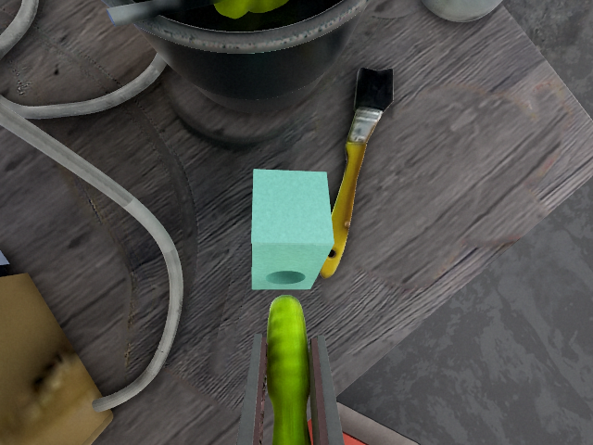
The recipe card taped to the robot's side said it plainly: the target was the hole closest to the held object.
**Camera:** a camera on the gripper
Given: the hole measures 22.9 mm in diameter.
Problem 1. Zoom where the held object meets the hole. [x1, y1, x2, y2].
[170, 215, 400, 445]
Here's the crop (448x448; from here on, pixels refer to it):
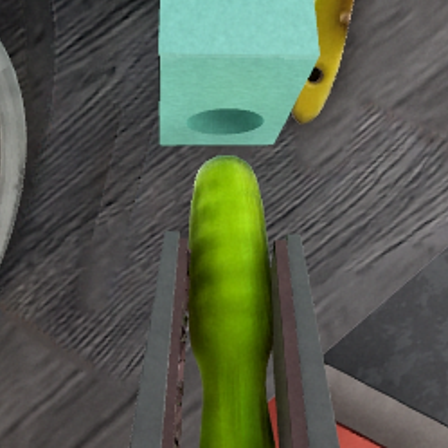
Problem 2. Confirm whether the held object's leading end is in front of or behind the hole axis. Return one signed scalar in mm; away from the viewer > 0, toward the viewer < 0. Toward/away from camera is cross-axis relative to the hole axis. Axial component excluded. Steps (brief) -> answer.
Leading end at [224, 163], hole at [225, 122]
Gap along the axis ≈ 11.2 mm
Pushed straight in, it lands at [223, 125]
Its miss has a component of 3.4 px away from the viewer
Scale that way ≈ 1.11 px/mm
Offset = 3.4 / 1.11 = 3.1 mm
Answer: 3.1
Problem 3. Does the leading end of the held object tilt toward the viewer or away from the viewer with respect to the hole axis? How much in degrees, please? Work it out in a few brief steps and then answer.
If it were straight, the held object would be seen about 75° from end-on
It's seen about 60° from end-on
Its tail end leans 75 - 60 = 15° toward the viewer, so its leading end points away from the viewer
Answer: 15° away
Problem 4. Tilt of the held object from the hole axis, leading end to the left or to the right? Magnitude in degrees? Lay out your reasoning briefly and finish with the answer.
Leading end at [224, 163]
50 mm back along its center line: [233, 353]
If it were straight, that would be at [229, 361]
The difference has a component of 3.4 px to the right
At about 4.13 px/mm, that's 3.4 / 4.13 = 0.8 mm
Its tail end leans asin(0.8 / 50) = 1° that way, so its leading end points to the left
Answer: 1° left
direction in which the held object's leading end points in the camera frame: [-0.06, -0.72, 0.69]
